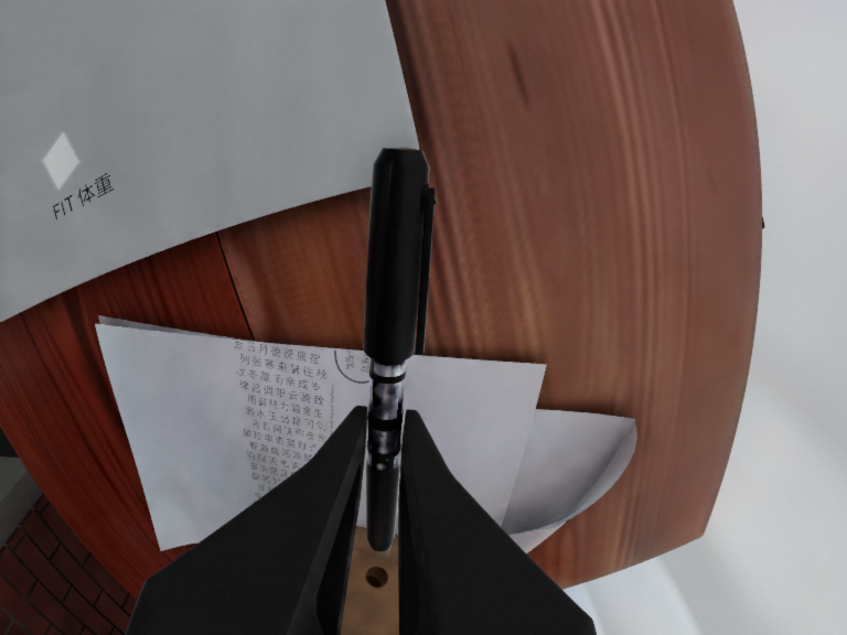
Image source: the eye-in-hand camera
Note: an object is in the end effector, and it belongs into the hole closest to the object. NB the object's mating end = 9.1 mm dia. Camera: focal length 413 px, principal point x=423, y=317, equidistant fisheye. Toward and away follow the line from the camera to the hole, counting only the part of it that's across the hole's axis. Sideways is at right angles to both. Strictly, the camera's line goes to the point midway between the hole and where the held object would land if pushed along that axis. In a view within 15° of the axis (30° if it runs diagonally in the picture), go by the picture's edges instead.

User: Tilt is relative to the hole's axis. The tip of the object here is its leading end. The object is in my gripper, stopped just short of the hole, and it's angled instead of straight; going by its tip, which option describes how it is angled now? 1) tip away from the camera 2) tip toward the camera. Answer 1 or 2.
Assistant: 2
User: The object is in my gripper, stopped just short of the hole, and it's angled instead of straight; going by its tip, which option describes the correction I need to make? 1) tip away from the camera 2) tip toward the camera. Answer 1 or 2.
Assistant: 1
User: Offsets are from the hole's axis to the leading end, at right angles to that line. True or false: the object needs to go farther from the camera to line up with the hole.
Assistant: True
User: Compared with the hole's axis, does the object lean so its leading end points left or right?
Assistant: Right
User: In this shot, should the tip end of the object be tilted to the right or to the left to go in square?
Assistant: It should be tilted to the left.
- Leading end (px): x=379, y=563
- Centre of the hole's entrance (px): x=376, y=576
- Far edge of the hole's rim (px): x=382, y=568
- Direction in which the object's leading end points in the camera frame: [-0.09, 0.91, 0.41]
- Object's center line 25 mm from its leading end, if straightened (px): x=392, y=544
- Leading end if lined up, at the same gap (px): x=386, y=563
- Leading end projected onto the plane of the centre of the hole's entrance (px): x=371, y=576
